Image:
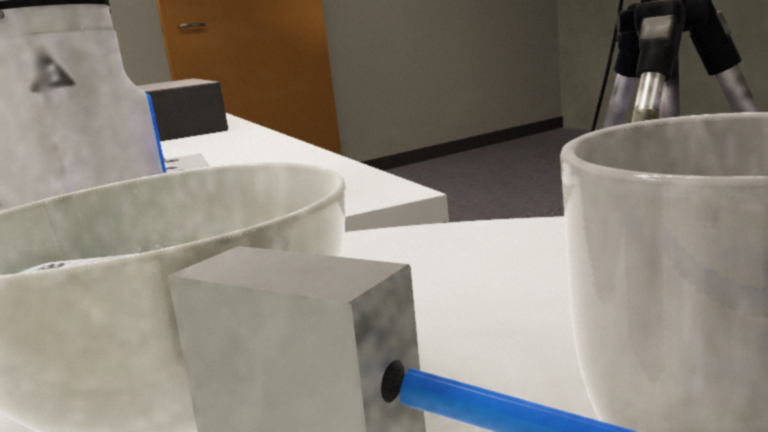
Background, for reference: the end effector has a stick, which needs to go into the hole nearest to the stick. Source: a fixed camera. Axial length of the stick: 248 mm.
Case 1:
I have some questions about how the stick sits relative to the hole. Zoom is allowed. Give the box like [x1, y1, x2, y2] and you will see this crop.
[330, 222, 540, 432]
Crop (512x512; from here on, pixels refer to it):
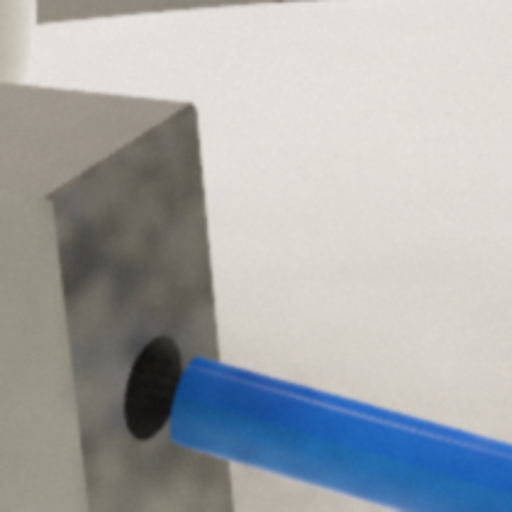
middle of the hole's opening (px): (153, 387)
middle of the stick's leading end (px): (186, 399)
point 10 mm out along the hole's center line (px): (254, 409)
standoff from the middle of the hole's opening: 2 mm
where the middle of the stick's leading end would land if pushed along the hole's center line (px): (162, 394)
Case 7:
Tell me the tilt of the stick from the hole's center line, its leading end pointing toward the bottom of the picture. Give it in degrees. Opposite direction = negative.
-3.8
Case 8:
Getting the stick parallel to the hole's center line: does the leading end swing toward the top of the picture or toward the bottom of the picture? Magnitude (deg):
3.8° down
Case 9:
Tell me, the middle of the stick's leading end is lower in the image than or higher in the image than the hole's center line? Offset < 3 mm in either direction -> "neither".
neither
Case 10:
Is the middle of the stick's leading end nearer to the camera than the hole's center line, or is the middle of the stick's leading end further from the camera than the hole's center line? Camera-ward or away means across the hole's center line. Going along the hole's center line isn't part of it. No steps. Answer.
further
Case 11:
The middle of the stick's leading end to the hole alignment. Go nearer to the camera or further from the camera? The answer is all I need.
nearer
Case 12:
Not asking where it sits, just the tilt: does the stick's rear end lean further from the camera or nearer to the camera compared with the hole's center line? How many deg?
9.5° further
